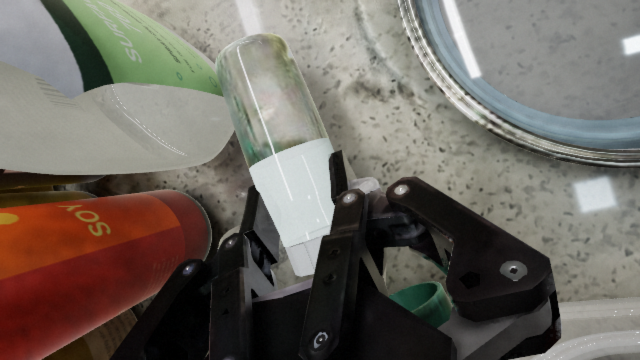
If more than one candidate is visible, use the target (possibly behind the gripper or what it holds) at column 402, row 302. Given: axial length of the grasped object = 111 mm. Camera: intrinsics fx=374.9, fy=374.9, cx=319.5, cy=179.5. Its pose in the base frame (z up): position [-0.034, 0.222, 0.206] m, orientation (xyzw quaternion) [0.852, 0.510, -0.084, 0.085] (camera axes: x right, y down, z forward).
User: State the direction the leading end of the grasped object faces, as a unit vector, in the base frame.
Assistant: [0.99, -0.11, 0.00]
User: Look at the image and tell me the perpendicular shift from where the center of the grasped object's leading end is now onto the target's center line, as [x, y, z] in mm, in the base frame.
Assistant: [0.4, 19.7, -10.5]
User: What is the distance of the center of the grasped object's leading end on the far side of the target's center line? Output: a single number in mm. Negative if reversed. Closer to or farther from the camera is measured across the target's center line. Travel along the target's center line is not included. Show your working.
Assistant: Leading end at (330, 260), target at (402, 302)
Gap along the axis ≈ 34.5 mm
Pushed straight in, it lands at (363, 325)
Its miss has a component of 3.3 px toward the camera
Scale that way ≈ 0.62 px/mm
Offset = 3.3 / 0.62 = 5.3 mm
Final answer: -5.3
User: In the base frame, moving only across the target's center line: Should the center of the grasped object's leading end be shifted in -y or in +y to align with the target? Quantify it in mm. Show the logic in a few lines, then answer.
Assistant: Move right ≈ 21.7 mm, along [0.01, 0.97, -0.25]
Move away from the camera ≈ 5.3 mm, along [0.03, -0.25, -0.97]
y: 21.7 × 0.97 + 5.3 × -0.25 = 19.7 mm
Final answer: +y, 19.7 mm
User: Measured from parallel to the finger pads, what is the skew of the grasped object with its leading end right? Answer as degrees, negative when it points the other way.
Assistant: 0
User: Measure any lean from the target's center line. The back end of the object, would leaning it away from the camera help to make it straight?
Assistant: Yes
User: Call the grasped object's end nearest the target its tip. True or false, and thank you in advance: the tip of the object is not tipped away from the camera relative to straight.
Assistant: False
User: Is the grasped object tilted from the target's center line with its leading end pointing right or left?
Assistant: left
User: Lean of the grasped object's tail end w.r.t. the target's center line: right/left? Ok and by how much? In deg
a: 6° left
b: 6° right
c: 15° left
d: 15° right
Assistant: b
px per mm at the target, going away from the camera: 0.6
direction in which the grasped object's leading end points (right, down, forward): [0.37, 0.93, -0.03]
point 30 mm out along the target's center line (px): (373, 247)
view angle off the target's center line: 74°
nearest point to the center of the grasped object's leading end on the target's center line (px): (369, 239)
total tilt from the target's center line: 7°
